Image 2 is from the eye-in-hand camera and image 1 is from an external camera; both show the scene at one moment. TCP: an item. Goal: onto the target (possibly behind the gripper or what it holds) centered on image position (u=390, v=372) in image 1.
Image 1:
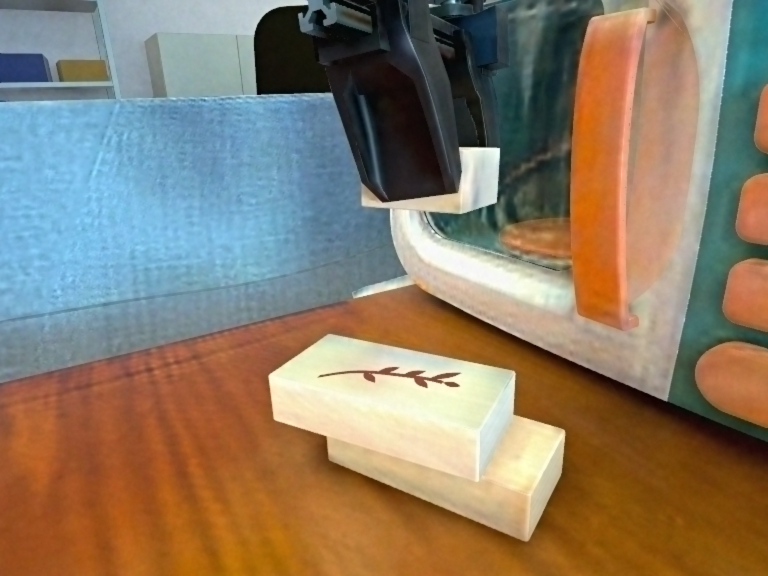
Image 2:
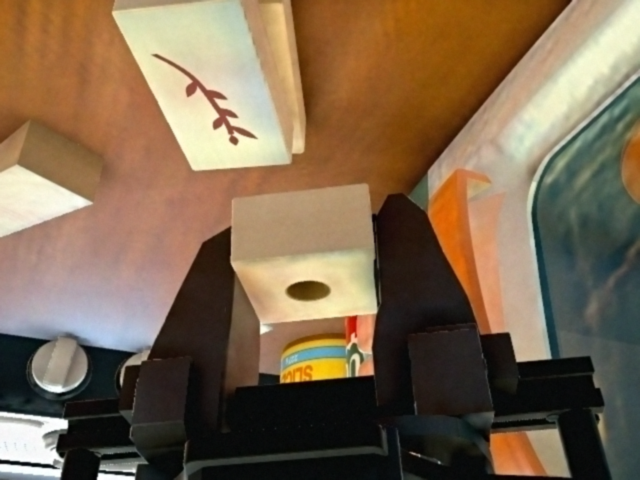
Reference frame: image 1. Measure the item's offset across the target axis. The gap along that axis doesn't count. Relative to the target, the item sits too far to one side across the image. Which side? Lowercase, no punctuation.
right
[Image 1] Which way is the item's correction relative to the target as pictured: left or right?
Left
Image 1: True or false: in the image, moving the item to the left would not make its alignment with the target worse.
True
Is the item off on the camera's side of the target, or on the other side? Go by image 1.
the other side
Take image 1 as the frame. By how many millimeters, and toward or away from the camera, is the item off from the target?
24 mm away from the camera.
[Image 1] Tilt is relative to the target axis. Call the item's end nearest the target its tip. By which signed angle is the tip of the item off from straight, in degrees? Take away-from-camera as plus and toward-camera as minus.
-4°
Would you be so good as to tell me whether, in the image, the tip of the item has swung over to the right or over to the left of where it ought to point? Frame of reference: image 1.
It has swung 2° over to the left.
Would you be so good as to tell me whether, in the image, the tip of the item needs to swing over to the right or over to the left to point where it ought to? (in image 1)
It needs to swing 2° over to the right.
